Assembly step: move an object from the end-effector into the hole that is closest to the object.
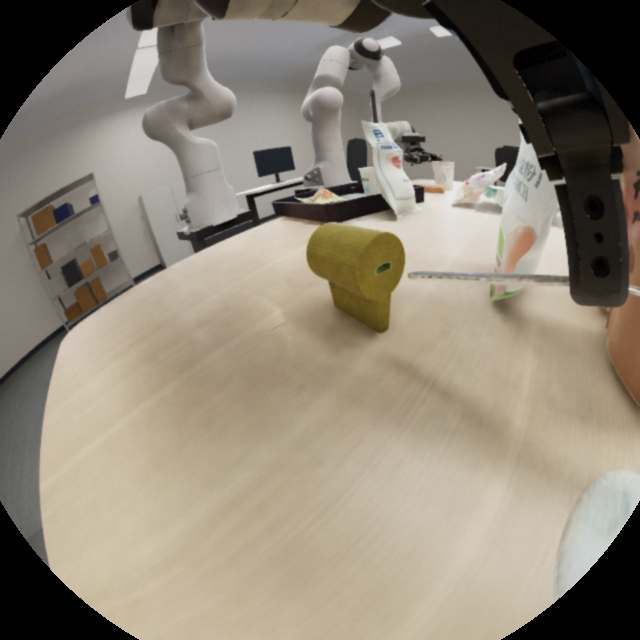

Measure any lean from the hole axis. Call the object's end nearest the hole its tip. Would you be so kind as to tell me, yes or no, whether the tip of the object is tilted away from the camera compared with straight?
Yes
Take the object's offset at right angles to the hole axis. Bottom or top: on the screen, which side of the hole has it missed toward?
top
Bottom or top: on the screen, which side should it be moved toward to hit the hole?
bottom
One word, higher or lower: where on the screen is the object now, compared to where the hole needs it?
higher
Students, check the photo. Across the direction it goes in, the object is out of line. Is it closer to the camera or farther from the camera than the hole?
Closer
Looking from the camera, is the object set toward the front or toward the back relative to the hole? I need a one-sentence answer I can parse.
It is set toward the front.
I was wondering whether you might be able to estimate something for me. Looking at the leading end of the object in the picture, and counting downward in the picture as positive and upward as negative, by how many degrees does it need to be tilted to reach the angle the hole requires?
-15.2°
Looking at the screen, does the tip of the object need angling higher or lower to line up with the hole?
Higher
